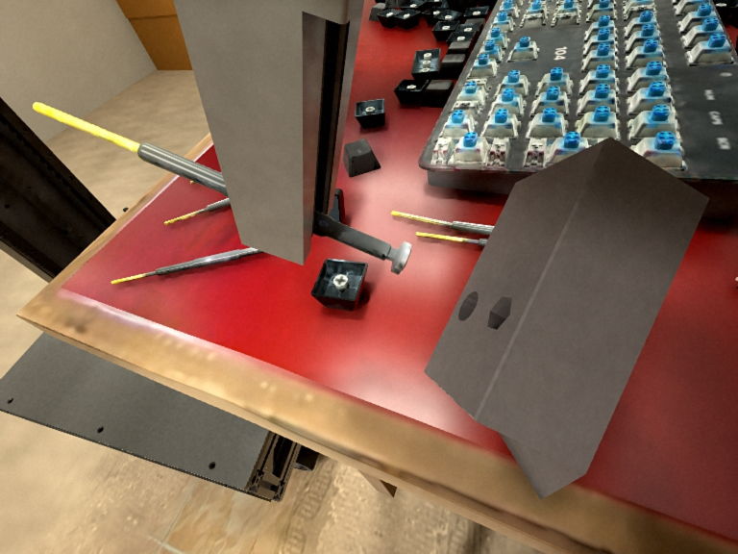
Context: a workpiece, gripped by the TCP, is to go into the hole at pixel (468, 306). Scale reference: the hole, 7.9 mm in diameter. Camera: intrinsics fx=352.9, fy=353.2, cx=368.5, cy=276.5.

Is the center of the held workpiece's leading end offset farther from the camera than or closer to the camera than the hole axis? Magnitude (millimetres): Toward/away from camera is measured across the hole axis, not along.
closer, 5.4 mm

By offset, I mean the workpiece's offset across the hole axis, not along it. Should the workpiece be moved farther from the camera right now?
Yes

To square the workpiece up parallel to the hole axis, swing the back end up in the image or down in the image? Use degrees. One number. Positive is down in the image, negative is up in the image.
-5.1

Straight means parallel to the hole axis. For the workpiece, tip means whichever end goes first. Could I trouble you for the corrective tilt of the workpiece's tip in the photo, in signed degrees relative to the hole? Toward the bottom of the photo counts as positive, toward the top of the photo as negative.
+5.1°

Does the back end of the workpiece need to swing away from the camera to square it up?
No

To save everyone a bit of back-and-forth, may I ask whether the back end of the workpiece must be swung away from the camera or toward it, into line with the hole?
Toward

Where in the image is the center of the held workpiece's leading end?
[406, 260]

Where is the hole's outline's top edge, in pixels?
[476, 291]

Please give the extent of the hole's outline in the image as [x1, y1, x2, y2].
[458, 291, 478, 321]

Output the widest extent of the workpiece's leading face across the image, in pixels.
33 px

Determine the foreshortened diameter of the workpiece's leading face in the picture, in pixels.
5 px

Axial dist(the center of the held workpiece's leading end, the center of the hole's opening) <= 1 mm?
no

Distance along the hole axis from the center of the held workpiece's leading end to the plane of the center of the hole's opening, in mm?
19.3 mm

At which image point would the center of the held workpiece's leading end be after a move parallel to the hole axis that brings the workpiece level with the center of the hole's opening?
[482, 300]

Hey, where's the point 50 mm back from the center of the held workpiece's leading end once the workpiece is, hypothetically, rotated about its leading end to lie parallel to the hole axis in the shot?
[184, 143]

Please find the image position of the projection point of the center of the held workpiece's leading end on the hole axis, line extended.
[396, 268]
